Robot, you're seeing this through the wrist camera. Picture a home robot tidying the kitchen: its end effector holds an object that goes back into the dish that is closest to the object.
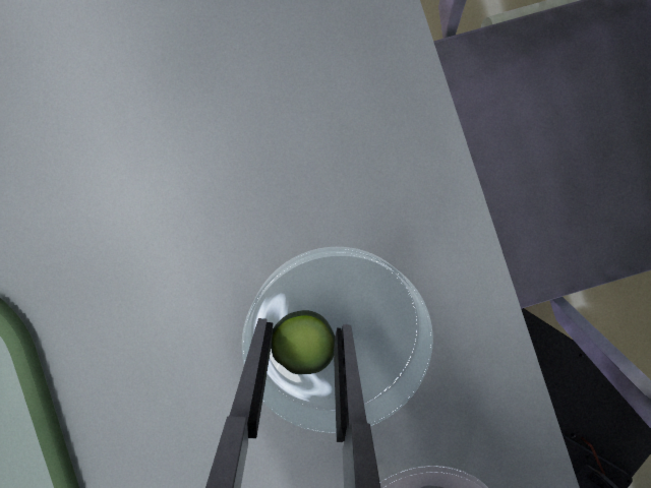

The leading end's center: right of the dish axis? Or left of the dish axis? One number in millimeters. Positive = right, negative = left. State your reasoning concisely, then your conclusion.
Leading end at (303, 341), dish at (339, 347)
Gap along the axis ≈ 3.8 mm
Pushed straight in, it lands at (303, 338)
Its miss has a component of 34.9 px left
Scale that way ≈ 1.98 px/mm
Offset = 34.9 / 1.98 = 17.6 mm
Answer: -17.6
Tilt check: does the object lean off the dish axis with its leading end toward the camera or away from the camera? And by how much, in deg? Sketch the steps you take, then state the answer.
Leading end at (303, 341)
10 mm back along its center line: (302, 351)
If it were straight, that would be at (302, 351)
The difference has a component of 0.2 px away from the camera
At about 2.04 px/mm, that's 0.2 / 2.04 = 0.1 mm
Its tail end leans asin(0.1 / 10) = 1° that way, so its leading end points toward the camera
Answer: 1° toward
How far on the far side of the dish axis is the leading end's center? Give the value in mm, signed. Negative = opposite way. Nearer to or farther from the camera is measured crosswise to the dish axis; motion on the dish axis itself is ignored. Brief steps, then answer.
Leading end at (303, 341), dish at (339, 347)
Gap along the axis ≈ 3.8 mm
Pushed straight in, it lands at (303, 338)
Its miss has a component of 13.2 px toward the camera
Scale that way ≈ 1.86 px/mm
Offset = 13.2 / 1.86 = 7.1 mm
Answer: -7.1
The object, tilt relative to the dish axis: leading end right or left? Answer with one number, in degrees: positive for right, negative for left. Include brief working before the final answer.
Leading end at (303, 341)
10 mm back along its center line: (302, 351)
If it were straight, that would be at (302, 351)
The difference has a component of 0.1 px left
At about 2.19 px/mm, that's 0.1 / 2.19 = 0.0 mm
Its tail end leans asin(0.0 / 10) = 0° that way
Answer: 0
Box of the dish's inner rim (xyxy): [245, 256, 430, 430]
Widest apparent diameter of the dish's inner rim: 185 px
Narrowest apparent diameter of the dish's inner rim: 172 px
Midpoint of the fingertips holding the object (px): (304, 332)
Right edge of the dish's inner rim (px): (430, 336)
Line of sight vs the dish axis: 27°
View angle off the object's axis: 26°
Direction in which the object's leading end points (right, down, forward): [-0.06, -0.16, 0.99]
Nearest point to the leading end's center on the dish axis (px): (339, 350)
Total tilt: 1°
